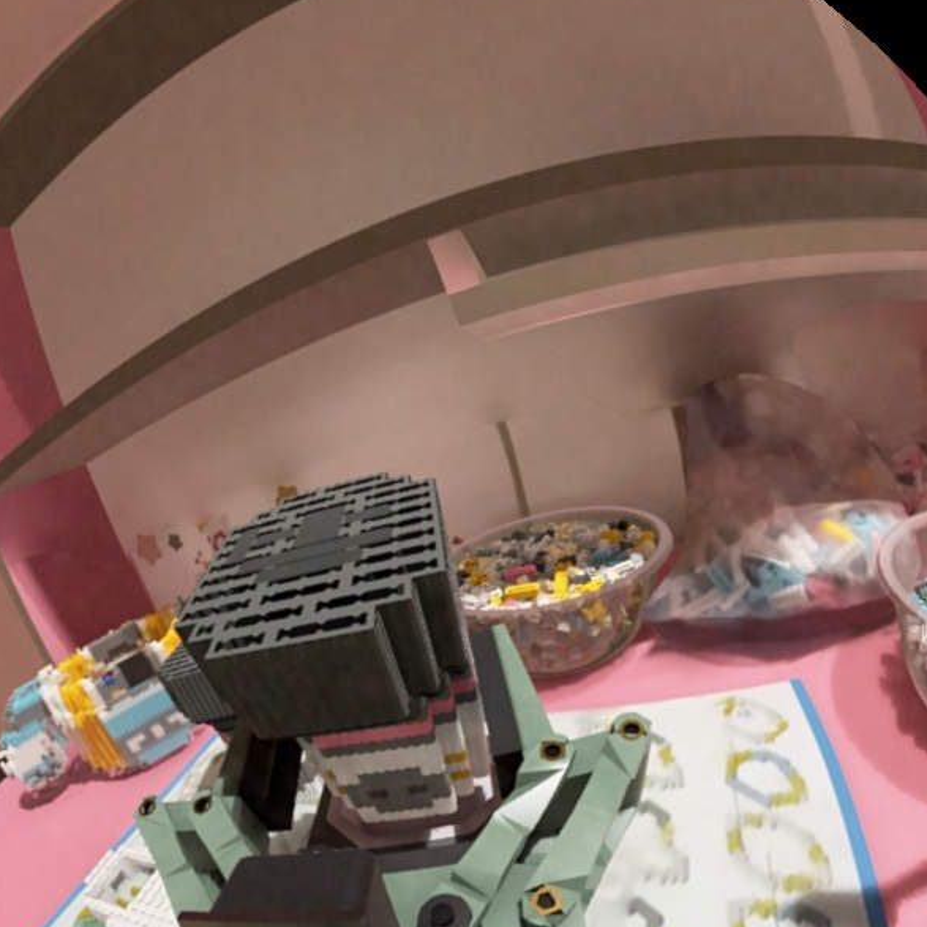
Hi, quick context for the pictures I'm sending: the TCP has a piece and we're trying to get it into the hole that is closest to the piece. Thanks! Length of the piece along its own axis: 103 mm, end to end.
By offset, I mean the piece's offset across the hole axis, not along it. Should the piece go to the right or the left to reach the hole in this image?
The right

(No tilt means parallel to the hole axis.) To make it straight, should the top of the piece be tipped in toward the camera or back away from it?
It should be tipped 13 degrees back away from the camera.

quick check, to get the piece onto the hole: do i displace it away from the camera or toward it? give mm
away from the camera, 3.9 mm
